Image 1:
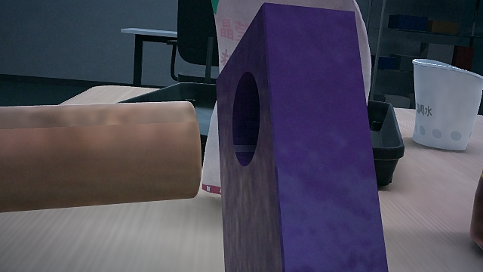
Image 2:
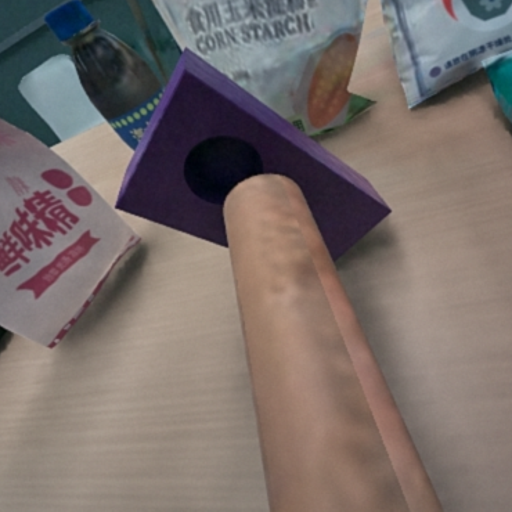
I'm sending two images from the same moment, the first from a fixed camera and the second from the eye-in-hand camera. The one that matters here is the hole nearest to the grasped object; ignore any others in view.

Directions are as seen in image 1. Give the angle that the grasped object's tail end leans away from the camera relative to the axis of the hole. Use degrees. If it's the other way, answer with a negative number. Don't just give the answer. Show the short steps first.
If it were straight, the grasped object would be seen about 79° from end-on
It's seen about 80° from end-on
Its tail end leans 80 - 79 = 1° away from the camera, so its leading end points towards the camera
Final answer: 1
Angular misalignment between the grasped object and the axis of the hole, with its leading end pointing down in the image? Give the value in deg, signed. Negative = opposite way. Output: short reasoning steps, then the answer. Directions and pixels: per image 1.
Leading end at (193, 149)
50 mm back along its center line: (10, 159)
If it were straight, that would be at (9, 145)
The difference has a component of 13.6 px down in the image
At about 3.73 px/mm, that's 13.6 / 3.73 = 3.6 mm
Its tail end leans asin(3.6 / 50) = 4° that way, so its leading end points up in the image
Final answer: -4
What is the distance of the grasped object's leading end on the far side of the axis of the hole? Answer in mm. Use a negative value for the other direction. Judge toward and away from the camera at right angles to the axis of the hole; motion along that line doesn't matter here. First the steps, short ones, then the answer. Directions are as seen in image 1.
Image 1: leading end at (193, 149), hole at (244, 119)
Image 2: leading end at (263, 205), hole at (224, 173)
Let g be the gap along the axis, d the offset away from image 1's camera, and s the offset downward in image 1
s ≈ 9.7 mm
In image 1 it looks 14.8 mm out along the axis: 0.96 g + 0.29 d - 0.01 s = 14.8
In image 2 it looks 11.6 mm across the axis (right is positive): -0.83 d + 0.56 s = 11.6
Solving: g = 17.8 mm, d = -7.4 mm
Final answer: -7.4
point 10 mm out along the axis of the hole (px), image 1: (214, 117)
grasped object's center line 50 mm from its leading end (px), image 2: (304, 343)
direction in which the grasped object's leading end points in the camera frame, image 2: [-0.23, -0.73, 0.64]
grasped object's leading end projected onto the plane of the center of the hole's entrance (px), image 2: (255, 178)
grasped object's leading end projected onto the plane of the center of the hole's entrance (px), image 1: (251, 150)
